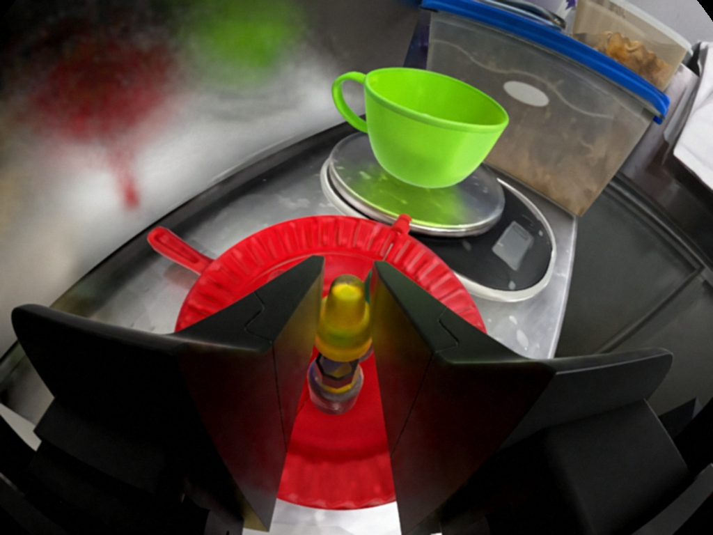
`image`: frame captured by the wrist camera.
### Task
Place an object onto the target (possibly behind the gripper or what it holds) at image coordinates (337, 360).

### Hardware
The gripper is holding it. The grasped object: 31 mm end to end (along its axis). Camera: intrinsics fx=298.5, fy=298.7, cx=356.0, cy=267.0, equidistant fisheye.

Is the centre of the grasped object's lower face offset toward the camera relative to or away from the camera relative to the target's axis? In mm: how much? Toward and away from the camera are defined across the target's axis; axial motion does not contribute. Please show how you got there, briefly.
Lower end at (341, 336), target at (337, 360)
Gap along the axis ≈ 10.9 mm
Pushed straight on, it lands at (340, 348)
Its miss has a component of 12.9 px away from the camera
Scale that way ≈ 2.37 px/mm
Offset = 12.9 / 2.37 = 5.4 mm
So: away, 5.4 mm

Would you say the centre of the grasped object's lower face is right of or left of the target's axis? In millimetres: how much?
right, 0.4 mm

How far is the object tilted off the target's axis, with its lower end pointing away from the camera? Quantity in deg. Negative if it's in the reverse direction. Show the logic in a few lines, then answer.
If it were straight, the object would be seen about 26° from end-on
It's seen about 26° from end-on
Its back end leans 26 - 26 = 0°
So: 0

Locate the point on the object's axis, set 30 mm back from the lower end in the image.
(348, 287)

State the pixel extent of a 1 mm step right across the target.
2.6

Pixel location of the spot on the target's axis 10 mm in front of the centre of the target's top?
(338, 350)
